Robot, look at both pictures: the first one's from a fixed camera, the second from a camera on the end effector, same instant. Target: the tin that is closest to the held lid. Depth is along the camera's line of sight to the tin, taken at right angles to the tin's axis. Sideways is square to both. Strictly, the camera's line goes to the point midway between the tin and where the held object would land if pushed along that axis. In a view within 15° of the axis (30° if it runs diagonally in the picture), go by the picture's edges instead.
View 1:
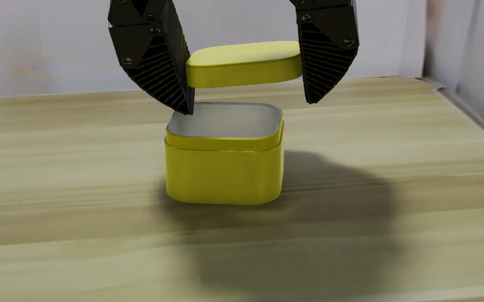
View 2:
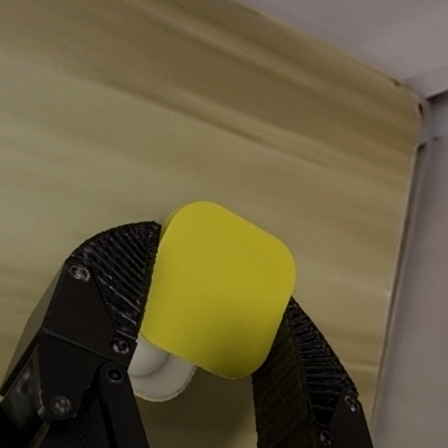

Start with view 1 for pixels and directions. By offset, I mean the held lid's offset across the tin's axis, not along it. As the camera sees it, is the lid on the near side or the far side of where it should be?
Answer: the far side
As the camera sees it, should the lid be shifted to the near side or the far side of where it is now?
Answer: the near side
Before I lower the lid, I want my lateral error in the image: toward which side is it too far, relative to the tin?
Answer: The right.
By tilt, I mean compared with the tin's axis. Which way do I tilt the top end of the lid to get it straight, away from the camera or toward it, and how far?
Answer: Toward the camera, 6 degrees
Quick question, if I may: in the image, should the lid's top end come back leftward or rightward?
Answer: It should come back 5° rightward.
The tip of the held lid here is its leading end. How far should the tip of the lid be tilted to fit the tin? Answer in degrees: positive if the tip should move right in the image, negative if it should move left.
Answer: -5°
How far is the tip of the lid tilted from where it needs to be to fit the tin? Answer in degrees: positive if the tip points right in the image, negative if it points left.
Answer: +5°
